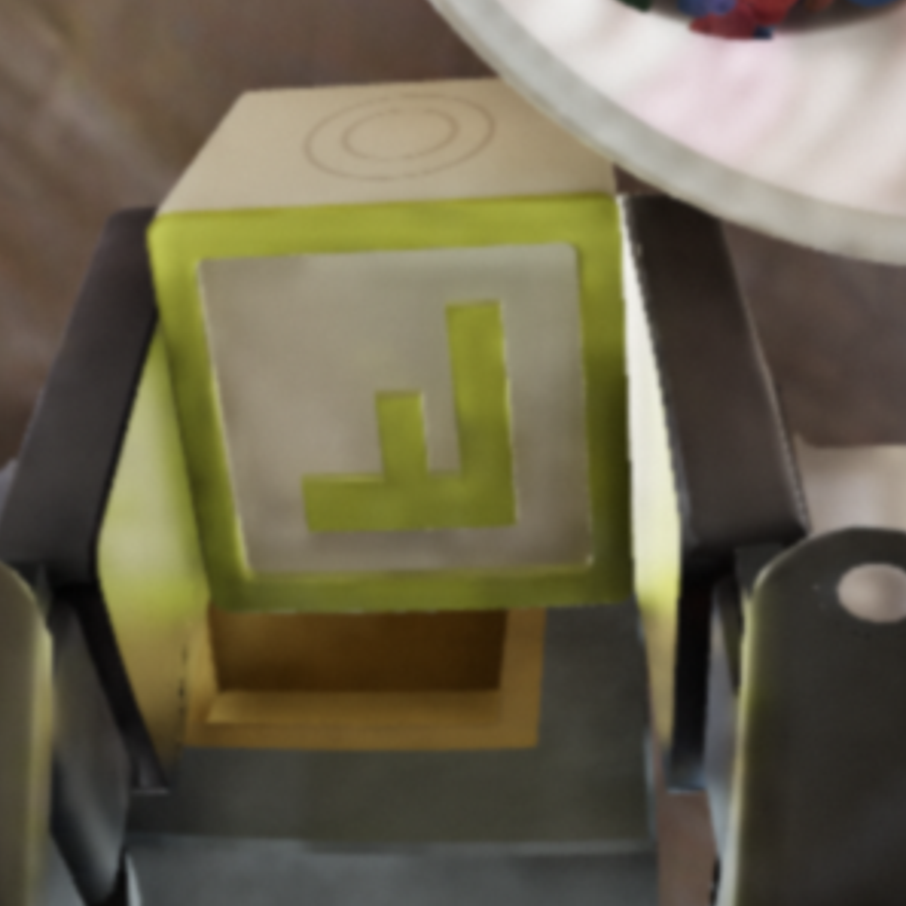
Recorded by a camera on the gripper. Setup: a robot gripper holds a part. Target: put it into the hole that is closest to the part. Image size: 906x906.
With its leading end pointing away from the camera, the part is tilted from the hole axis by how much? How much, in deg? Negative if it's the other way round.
6.2
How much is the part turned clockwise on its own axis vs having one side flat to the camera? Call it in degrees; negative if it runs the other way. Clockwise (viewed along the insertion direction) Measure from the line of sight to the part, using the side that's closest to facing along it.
5.9
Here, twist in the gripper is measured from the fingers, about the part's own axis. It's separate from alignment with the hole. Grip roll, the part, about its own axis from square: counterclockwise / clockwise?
clockwise
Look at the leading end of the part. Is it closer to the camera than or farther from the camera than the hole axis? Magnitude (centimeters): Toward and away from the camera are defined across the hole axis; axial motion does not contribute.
closer, 0.33 cm
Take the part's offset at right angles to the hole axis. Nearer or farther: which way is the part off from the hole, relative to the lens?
Nearer
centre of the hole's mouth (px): [323, 617]
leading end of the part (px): [434, 496]
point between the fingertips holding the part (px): [415, 316]
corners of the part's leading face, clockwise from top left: [281, 409], [612, 397], [635, 606], [211, 614]
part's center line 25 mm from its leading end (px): [409, 187]
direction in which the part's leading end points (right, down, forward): [0.07, 0.96, 0.28]
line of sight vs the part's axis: 59.5°
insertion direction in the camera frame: [0.07, 0.98, 0.17]
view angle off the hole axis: 61.3°
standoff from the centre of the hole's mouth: 1.14 cm
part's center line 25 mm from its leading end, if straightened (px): [409, 178]
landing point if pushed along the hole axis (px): [445, 625]
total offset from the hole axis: 1.02 cm
